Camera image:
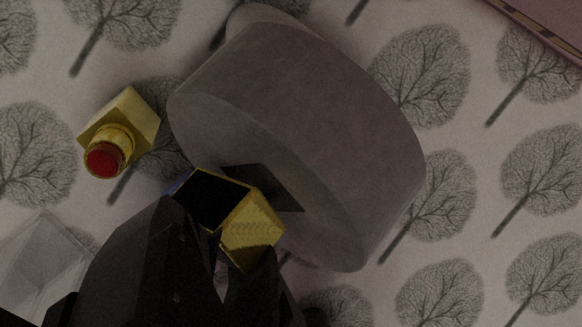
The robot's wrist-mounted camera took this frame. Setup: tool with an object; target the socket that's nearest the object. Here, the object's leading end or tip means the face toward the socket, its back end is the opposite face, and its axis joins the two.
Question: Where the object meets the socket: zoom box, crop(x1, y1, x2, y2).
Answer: crop(140, 90, 340, 290)
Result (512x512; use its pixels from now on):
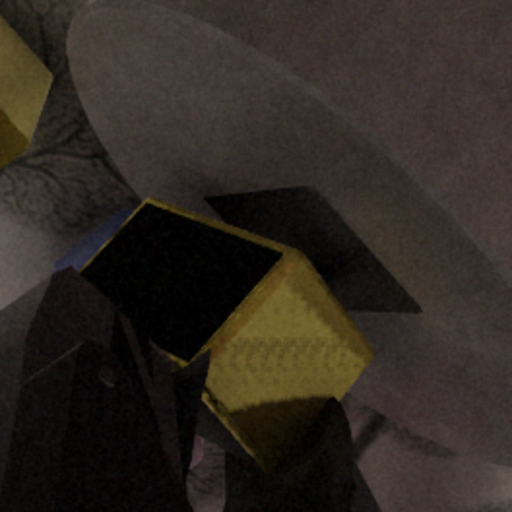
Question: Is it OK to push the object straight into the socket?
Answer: Not yet. Twist the object 19° counterclockwise, as seen from its back end. Move the object 2.8 mm right and 2.6 mm to the near side. Then guide it straight in.
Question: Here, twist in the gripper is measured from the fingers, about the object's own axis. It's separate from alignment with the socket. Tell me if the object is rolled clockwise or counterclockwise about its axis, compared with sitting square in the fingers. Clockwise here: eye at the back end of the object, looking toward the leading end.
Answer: clockwise
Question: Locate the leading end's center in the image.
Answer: (263, 270)
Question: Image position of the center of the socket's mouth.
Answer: (308, 252)
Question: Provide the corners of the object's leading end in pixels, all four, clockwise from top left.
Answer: (152, 192), (303, 246), (382, 354), (230, 290)
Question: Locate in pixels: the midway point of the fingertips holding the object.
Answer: (231, 327)
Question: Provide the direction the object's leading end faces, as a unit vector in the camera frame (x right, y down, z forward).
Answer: [0.61, -0.71, 0.35]
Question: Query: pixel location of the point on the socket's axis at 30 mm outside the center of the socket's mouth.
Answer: (157, 420)
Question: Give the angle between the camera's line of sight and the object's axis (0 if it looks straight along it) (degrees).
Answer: 74°
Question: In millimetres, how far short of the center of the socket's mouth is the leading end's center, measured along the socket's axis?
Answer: 5.2 mm
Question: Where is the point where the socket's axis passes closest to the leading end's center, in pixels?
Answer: (283, 280)
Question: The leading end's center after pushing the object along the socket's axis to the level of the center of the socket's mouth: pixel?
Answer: (288, 243)
